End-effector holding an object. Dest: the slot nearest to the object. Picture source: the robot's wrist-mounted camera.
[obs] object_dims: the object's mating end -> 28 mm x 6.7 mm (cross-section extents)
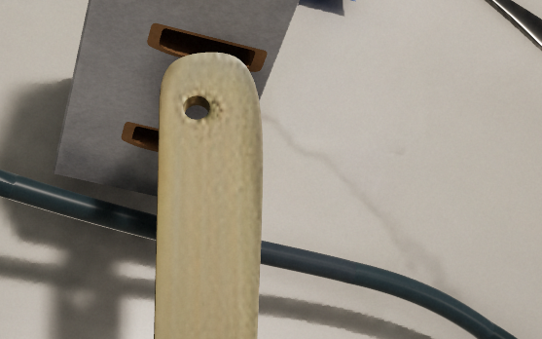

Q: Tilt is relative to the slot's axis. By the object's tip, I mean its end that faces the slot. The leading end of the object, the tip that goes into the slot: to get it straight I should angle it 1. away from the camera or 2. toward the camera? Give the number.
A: 1

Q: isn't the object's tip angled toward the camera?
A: yes

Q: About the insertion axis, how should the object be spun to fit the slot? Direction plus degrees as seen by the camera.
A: CW 16°

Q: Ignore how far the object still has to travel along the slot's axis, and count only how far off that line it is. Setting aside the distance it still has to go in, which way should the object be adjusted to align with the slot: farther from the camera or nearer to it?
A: Farther

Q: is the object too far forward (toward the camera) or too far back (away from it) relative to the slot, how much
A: too far forward, 2 mm
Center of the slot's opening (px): (206, 50)
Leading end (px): (208, 56)
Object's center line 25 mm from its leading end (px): (209, 135)
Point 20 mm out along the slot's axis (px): (207, 85)
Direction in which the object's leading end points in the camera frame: [0.01, -0.90, 0.44]
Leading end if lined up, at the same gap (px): (206, 63)
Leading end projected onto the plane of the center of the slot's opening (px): (208, 42)
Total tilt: 30°
